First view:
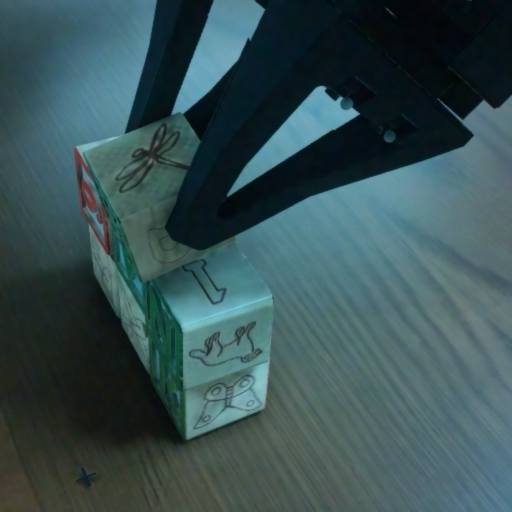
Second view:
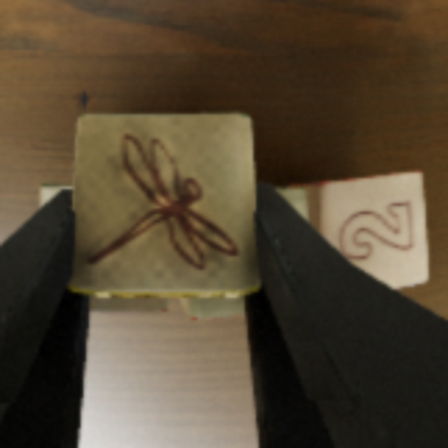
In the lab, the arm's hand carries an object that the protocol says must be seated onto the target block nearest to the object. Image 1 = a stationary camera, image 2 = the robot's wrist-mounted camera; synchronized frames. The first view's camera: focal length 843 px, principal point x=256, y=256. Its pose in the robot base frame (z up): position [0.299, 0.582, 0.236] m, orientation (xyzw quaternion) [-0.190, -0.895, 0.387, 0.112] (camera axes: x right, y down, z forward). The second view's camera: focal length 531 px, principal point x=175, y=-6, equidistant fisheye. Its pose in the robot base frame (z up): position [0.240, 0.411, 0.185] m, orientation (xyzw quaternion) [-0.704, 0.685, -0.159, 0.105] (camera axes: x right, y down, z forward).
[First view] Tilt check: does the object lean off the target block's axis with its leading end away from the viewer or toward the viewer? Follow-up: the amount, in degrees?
10° away
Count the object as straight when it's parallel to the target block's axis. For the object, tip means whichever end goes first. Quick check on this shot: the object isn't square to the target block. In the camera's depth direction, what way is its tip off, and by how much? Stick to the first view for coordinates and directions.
Away from the camera, 10°
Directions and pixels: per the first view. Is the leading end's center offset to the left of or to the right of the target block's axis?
Left
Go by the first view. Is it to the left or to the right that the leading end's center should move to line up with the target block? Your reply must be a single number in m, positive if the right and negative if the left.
0.011
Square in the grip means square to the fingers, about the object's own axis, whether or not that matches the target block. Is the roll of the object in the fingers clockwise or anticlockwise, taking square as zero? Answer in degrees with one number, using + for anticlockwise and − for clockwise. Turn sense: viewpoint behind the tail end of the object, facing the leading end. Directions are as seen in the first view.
-1
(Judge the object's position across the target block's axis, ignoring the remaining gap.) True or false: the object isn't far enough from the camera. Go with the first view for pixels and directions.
False
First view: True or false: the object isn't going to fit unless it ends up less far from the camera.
True
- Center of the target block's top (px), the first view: x=207, y=279
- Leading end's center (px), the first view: x=170, y=230
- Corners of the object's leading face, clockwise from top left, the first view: x=107, y=218, x=196, y=179, x=236, y=243, x=142, y=286
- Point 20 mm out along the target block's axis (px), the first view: x=208, y=228
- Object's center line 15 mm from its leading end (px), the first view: x=160, y=197
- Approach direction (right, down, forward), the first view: [-0.05, 0.74, 0.68]
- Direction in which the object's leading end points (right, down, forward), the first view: [0.10, 0.60, 0.79]
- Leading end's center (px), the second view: x=168, y=228
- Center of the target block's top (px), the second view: x=103, y=250
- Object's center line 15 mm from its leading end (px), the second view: x=166, y=216
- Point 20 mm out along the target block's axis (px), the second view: x=97, y=261
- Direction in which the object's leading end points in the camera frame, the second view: [0.01, 0.56, 0.83]
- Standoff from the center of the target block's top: 0.010 m
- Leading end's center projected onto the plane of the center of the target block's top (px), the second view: x=165, y=225
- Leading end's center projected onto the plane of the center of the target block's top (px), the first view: x=171, y=254
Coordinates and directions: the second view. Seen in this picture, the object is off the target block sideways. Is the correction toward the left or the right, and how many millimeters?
Toward the left, 14 mm
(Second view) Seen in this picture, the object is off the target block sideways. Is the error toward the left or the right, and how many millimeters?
Toward the right, 14 mm
